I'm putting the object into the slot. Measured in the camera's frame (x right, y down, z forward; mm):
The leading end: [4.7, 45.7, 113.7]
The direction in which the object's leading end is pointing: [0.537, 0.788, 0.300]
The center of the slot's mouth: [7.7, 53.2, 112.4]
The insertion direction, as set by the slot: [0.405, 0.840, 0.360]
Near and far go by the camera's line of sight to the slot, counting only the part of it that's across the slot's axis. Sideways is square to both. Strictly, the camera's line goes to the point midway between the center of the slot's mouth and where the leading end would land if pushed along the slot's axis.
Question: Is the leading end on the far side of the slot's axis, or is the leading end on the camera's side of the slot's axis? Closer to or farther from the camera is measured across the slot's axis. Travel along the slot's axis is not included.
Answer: far side

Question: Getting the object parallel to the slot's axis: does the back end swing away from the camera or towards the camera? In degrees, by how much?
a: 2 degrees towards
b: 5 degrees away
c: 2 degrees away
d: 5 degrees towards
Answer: d

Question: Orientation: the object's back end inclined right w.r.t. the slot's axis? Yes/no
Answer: no
